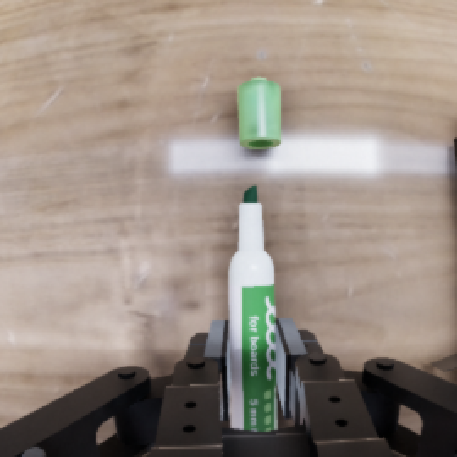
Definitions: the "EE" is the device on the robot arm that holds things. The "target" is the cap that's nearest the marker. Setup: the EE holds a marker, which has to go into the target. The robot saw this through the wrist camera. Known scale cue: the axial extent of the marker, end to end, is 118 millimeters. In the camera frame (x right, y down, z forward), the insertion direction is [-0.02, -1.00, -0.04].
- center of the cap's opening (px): (260, 143)
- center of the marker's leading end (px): (252, 185)
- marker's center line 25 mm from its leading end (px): (253, 255)
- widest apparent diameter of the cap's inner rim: 25 px
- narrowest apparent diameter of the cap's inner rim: 7 px
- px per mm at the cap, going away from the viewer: 0.7
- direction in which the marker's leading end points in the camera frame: [-0.02, -1.00, -0.10]
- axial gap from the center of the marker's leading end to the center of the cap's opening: 17.4 mm
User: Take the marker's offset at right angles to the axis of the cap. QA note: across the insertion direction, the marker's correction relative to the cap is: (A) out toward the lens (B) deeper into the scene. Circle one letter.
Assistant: B
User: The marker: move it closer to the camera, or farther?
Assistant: Farther
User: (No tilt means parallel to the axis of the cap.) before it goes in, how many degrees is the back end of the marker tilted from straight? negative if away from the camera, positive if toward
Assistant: -3°
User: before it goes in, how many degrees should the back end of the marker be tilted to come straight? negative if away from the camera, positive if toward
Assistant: +3°
